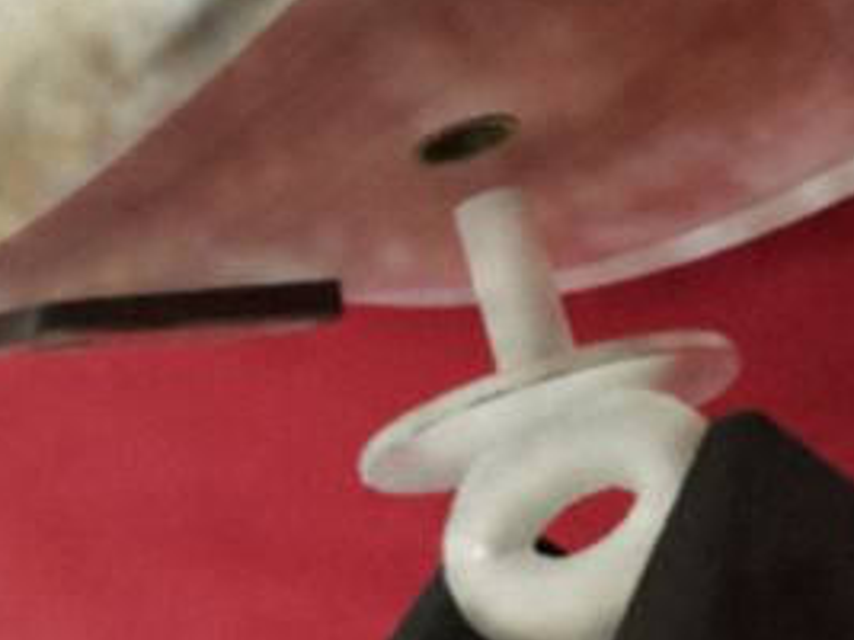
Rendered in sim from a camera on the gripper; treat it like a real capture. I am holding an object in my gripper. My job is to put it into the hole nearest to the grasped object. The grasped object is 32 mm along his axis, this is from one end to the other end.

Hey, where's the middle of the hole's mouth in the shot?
(465, 144)
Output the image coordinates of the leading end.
(491, 203)
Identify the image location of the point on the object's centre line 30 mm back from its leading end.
(613, 622)
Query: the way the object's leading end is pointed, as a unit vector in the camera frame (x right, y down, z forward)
[-0.28, -0.85, 0.44]
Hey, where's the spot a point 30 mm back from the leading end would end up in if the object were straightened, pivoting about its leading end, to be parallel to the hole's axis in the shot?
(626, 620)
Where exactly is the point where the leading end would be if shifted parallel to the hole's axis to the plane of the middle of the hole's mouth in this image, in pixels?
(480, 168)
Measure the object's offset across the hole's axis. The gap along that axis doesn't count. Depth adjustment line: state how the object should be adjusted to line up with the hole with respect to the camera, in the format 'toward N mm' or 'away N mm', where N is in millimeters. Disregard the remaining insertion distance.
toward 6.7 mm
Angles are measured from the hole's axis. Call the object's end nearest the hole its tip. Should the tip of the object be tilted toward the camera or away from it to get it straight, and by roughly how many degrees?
Toward the camera, 3.5°
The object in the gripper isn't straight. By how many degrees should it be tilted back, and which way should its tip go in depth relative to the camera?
3.5°, tip toward the camera
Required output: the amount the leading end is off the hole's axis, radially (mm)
6.7 mm
